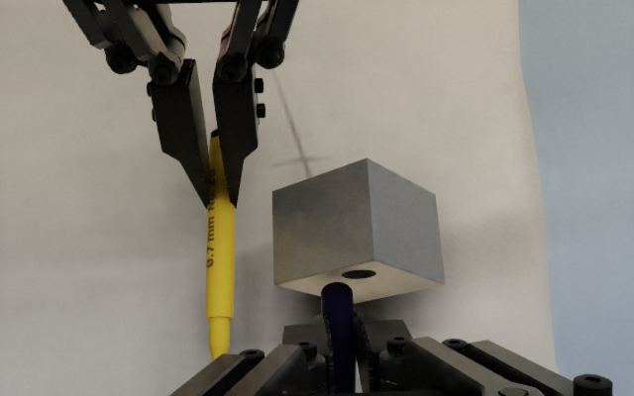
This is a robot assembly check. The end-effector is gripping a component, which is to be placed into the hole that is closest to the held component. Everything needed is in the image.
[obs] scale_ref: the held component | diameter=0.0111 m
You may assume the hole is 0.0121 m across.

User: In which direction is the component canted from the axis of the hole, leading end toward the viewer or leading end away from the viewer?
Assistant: away
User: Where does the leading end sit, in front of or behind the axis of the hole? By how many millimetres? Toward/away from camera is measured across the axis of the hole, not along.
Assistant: behind, 2.5 mm
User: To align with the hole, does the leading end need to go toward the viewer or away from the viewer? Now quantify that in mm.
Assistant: toward, 2.5 mm
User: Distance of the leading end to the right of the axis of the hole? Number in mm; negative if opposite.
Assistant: -8.2
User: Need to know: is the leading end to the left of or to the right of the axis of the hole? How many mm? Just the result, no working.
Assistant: left, 8.2 mm
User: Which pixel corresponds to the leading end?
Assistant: [336, 291]
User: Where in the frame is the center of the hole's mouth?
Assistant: [358, 274]
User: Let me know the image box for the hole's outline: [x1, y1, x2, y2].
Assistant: [341, 269, 376, 278]
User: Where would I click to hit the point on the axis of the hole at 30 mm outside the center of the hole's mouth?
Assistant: [364, 362]
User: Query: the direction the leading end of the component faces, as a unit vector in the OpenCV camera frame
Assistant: [-0.03, -0.70, 0.71]
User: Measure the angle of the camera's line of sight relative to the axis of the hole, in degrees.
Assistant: 75 degrees
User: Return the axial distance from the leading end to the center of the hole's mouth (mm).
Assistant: 4.9 mm
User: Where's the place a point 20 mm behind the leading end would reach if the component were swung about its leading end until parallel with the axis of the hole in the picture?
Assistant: [339, 349]
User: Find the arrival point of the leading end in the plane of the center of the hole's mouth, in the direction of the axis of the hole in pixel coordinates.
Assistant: [335, 277]
